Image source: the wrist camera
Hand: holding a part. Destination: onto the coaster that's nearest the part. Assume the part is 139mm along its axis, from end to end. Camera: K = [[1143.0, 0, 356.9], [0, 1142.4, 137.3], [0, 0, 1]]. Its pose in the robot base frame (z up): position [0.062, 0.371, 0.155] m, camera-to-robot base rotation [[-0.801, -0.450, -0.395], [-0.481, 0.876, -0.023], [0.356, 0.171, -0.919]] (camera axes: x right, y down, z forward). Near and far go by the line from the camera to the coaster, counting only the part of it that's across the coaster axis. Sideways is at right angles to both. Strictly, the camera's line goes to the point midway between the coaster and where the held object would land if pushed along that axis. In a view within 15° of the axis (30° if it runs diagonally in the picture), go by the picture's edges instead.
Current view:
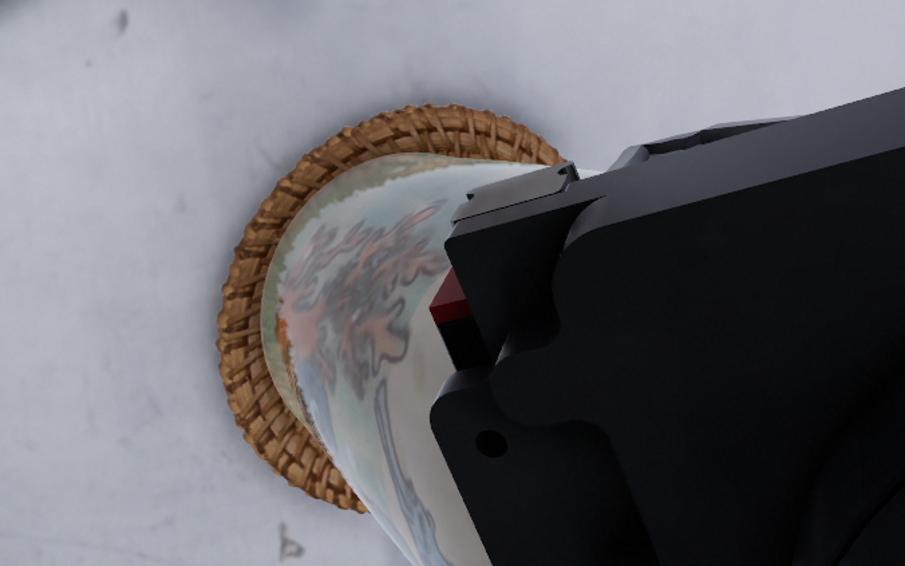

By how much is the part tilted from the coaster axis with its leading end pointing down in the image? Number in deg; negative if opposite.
4
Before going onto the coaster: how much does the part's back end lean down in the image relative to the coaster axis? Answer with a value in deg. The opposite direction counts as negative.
-4
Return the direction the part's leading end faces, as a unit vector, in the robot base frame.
[0.00, 0.08, -1.00]
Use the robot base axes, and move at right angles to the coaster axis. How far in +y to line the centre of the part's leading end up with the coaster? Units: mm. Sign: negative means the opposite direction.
2
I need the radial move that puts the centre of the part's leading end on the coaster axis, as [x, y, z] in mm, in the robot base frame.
[-11.3, 1.9, 0.0]
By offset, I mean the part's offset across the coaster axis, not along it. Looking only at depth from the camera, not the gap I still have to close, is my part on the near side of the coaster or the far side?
It's on the near side.
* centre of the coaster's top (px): (431, 324)
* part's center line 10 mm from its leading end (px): (422, 313)
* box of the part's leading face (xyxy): [258, 151, 536, 452]
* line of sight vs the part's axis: 29°
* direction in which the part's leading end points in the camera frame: [-0.39, -0.10, 0.91]
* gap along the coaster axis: 3 mm
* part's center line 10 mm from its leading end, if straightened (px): (421, 316)
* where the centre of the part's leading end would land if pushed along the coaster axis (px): (400, 300)
